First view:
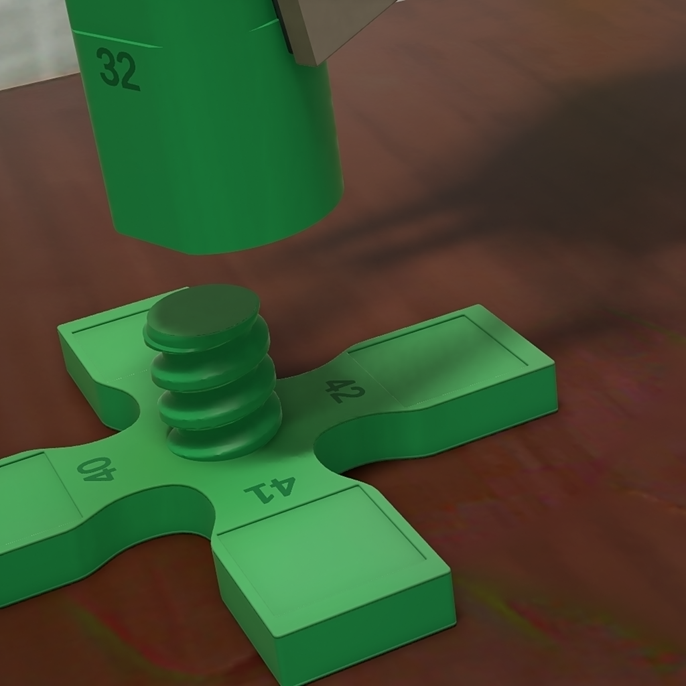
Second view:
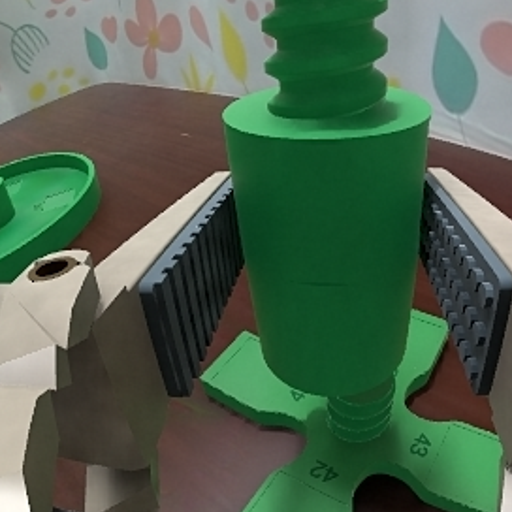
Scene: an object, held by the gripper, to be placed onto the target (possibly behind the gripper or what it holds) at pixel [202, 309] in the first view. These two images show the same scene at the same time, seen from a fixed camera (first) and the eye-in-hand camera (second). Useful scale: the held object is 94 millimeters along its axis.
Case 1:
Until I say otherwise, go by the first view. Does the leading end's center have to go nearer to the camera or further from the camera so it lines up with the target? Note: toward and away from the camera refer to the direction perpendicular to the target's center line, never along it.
further

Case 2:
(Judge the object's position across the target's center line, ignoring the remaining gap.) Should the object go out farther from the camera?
Yes

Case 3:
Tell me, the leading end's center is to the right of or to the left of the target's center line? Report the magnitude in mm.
right, 8.1 mm

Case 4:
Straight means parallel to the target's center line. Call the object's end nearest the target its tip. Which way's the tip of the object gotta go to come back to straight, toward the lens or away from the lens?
Toward
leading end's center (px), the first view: [228, 200]
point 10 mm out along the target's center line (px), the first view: [193, 262]
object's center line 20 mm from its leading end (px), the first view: [210, 96]
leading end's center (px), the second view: [333, 337]
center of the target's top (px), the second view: [360, 377]
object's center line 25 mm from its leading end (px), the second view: [331, 269]
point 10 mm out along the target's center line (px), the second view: [362, 358]
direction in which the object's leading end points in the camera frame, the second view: [0.03, 0.80, 0.60]
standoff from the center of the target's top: 22.9 mm
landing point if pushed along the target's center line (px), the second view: [333, 383]
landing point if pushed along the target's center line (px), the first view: [247, 312]

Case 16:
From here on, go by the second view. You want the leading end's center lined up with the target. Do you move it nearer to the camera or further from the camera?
further

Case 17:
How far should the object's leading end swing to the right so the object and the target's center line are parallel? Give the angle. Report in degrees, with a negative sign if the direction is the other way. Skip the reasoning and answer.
-1

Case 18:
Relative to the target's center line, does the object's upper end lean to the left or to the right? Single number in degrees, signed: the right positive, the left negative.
-1
